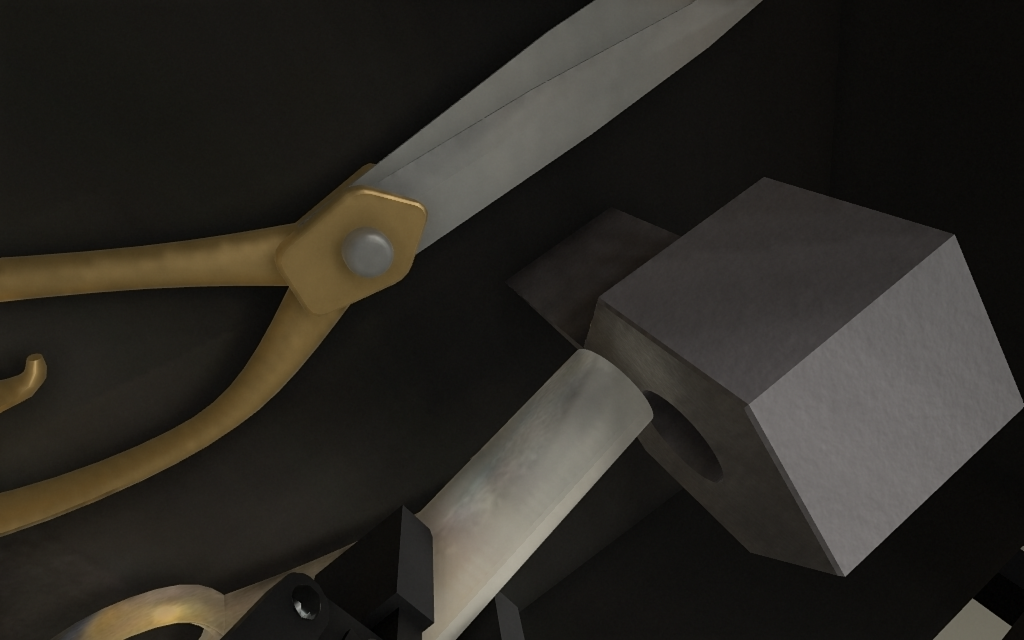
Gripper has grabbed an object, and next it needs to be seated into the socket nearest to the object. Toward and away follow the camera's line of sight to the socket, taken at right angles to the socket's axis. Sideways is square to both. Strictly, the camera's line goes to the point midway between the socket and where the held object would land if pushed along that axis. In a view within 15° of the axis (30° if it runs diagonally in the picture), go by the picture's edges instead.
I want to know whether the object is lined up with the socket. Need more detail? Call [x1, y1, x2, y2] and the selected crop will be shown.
[360, 110, 890, 640]
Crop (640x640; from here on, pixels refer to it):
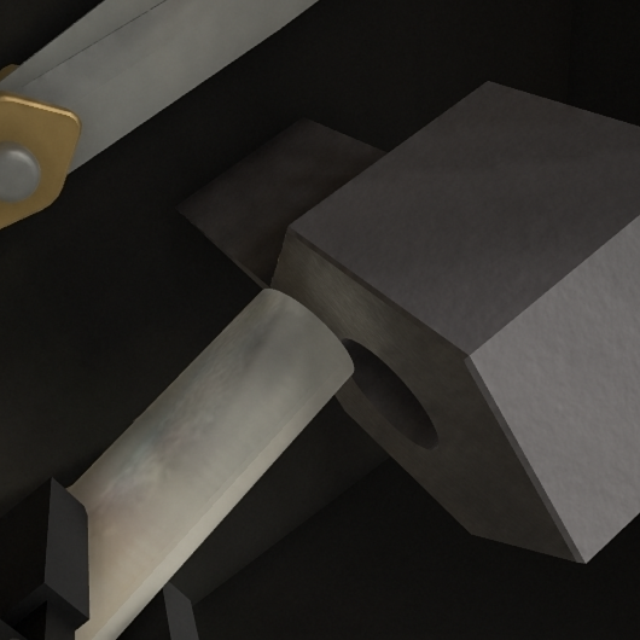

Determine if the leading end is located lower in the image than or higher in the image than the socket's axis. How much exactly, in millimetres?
Higher, 14.5 mm
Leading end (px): (306, 330)
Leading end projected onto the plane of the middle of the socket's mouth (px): (332, 311)
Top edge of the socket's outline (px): (339, 339)
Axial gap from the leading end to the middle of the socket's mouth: 5.0 mm

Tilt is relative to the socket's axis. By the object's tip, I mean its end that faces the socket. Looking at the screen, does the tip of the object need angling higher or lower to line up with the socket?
Lower

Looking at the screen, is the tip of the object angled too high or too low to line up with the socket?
Too high

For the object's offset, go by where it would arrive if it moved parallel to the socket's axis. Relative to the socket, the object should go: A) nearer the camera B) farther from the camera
B

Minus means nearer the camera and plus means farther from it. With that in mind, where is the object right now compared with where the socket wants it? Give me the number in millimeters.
-6.9 mm
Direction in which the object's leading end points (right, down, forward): [0.70, -0.68, 0.21]
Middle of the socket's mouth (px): (385, 393)
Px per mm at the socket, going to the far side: 1.9
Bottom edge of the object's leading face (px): (354, 372)
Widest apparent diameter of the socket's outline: 145 px
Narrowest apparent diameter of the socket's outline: 38 px
